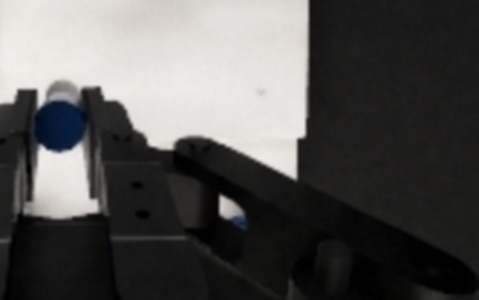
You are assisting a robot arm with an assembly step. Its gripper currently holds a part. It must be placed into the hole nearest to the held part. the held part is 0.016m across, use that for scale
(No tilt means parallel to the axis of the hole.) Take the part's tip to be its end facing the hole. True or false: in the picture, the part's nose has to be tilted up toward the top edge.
True

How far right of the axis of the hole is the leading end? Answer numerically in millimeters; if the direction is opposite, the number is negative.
-0.4

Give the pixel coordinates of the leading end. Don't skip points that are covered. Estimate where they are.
(61, 111)

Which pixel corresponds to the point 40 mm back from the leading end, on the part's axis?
(59, 122)

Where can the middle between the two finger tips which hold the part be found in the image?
(60, 121)

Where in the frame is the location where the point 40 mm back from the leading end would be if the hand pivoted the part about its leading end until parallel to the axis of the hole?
(59, 137)

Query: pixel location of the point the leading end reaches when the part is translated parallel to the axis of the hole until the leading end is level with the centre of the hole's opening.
(62, 96)
